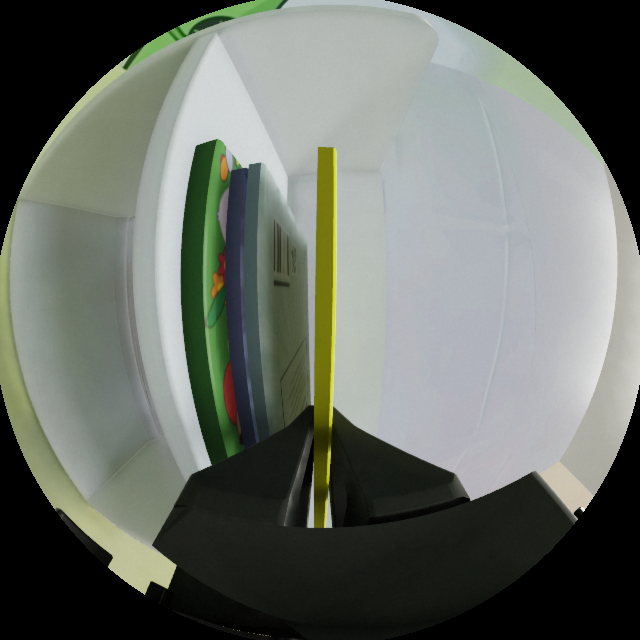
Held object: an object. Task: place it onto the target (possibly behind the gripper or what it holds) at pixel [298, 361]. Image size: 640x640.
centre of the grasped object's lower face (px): x=316, y=389
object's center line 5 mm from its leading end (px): x=323, y=389
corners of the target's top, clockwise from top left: x=265, y=161, x=307, y=240, x=311, y=423, x=293, y=536
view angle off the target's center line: 81°
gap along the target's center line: 11.3 mm
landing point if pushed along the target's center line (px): x=299, y=388
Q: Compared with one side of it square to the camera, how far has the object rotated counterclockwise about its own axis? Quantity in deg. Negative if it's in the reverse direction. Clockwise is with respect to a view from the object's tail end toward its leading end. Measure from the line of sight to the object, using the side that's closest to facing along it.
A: 25
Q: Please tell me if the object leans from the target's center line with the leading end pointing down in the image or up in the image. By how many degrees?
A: up, 1°
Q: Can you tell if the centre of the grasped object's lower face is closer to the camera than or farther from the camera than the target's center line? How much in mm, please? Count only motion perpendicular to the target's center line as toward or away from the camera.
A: Hard to tell from this view: somewhere between 4.0 mm closer and 13.0 mm farther. A closer look or another angle would help.
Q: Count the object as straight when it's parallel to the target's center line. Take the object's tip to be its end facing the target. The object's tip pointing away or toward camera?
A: toward
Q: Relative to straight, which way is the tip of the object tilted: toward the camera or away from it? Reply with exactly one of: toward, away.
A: toward
